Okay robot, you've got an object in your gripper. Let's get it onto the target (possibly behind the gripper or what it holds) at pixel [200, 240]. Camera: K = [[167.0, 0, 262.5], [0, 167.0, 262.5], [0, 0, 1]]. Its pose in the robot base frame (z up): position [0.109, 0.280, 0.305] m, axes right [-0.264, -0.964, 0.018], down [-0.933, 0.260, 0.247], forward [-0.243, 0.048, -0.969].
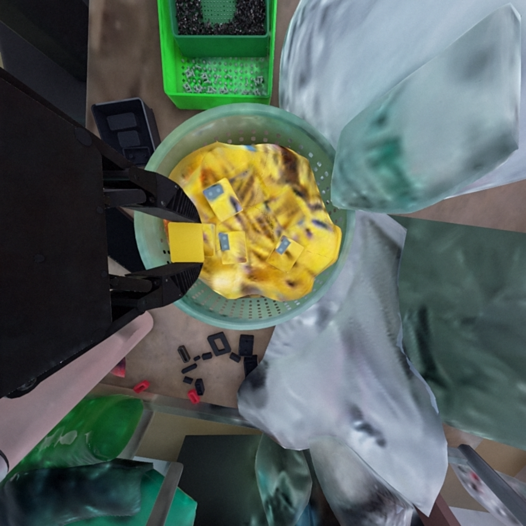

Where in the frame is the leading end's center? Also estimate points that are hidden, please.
(187, 242)
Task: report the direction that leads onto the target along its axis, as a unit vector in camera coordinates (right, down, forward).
[-0.02, -0.25, 0.97]
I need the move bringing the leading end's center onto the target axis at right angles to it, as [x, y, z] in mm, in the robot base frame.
[-1.7, -3.3, 0.0]
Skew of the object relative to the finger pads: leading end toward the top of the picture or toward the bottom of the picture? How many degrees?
Can't tell exactly from this view: somewhere between 18° up and 17° down. A closer look or another angle would help.
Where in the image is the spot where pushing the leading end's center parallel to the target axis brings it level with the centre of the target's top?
(197, 239)
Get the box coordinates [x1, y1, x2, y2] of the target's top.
[186, 222, 213, 257]
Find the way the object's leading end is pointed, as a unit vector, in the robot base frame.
[-0.07, 0.15, -0.99]
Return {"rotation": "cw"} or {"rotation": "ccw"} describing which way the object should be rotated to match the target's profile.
{"rotation": "cw"}
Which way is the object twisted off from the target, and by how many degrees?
Counterclockwise, 4°
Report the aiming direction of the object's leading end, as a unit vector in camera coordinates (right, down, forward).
[-0.14, -0.14, 0.98]
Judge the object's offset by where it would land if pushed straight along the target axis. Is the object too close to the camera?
No.
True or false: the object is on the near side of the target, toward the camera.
False
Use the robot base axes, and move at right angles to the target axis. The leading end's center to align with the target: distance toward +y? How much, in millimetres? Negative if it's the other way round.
-3.3
